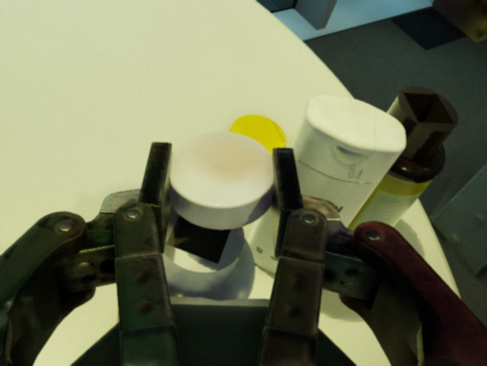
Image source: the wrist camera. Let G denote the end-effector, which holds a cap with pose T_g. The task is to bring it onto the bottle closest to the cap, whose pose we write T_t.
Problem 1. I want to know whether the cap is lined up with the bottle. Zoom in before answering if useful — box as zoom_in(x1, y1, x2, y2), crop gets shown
zoom_in(110, 100, 330, 320)
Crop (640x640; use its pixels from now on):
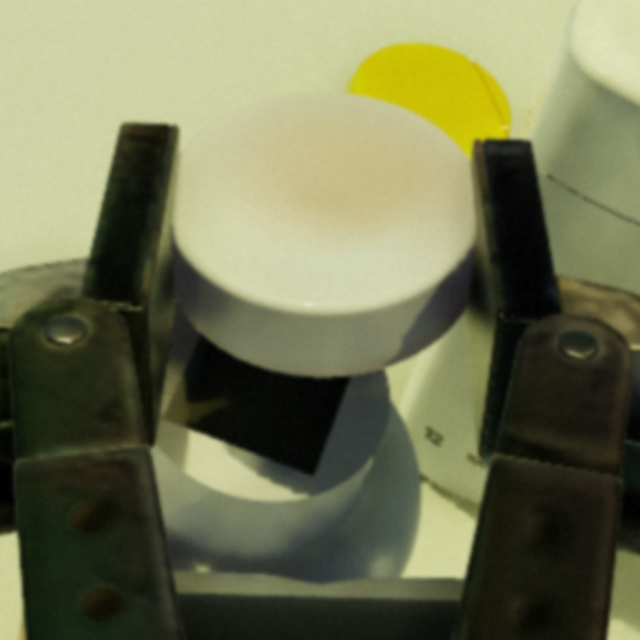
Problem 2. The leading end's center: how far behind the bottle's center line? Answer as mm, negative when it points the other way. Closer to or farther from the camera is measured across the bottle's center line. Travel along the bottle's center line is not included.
10
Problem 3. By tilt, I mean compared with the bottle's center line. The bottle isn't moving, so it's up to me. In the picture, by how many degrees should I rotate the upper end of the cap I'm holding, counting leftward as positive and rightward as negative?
-12°
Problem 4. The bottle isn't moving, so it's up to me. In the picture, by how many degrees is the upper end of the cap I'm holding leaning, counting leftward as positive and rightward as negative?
12°
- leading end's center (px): (323, 259)
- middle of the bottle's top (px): (264, 384)
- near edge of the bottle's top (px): (227, 494)
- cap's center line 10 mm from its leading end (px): (324, 204)
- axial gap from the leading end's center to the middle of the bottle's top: 17 mm
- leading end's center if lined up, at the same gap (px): (287, 312)
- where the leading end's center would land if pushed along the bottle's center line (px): (298, 333)
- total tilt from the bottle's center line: 12 deg
